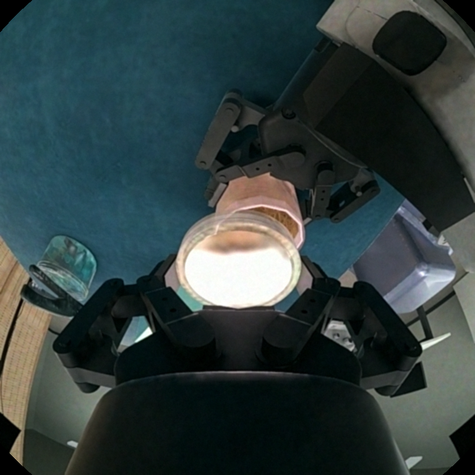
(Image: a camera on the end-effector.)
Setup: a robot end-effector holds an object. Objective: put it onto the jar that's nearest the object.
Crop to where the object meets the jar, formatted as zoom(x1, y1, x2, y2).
zoom(150, 120, 360, 330)
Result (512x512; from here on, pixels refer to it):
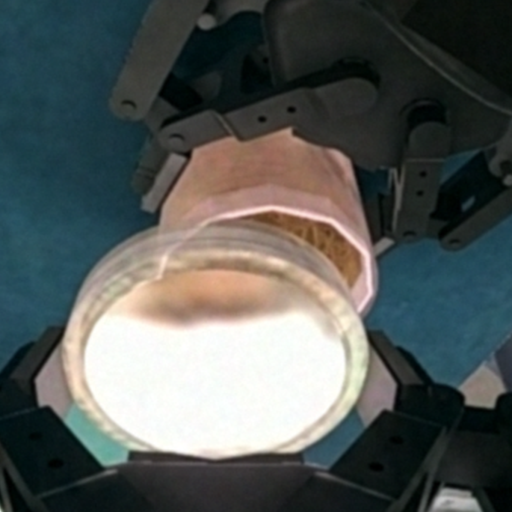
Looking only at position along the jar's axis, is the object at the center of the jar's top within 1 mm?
no
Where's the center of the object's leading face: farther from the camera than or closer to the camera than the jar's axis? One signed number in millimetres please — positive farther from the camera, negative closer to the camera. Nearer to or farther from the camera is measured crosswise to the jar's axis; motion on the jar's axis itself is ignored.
-11
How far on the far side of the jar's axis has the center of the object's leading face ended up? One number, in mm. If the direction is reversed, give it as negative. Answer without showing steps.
-11
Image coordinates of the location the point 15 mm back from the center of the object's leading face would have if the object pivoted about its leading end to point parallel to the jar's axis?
[215, 388]
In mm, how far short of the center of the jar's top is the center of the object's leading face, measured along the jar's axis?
29 mm
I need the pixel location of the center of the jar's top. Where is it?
[261, 294]
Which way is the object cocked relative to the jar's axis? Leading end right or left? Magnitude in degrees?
left, 1°
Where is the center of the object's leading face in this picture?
[215, 344]
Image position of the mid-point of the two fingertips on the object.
[215, 353]
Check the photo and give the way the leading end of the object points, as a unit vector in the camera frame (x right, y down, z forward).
[0.01, -0.58, 0.81]
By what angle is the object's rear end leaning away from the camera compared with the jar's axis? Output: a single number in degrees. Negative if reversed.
-11
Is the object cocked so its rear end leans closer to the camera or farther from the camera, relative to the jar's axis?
closer
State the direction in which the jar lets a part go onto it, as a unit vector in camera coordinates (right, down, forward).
[0.00, -0.73, 0.68]
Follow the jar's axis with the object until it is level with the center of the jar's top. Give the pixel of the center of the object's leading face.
[215, 272]
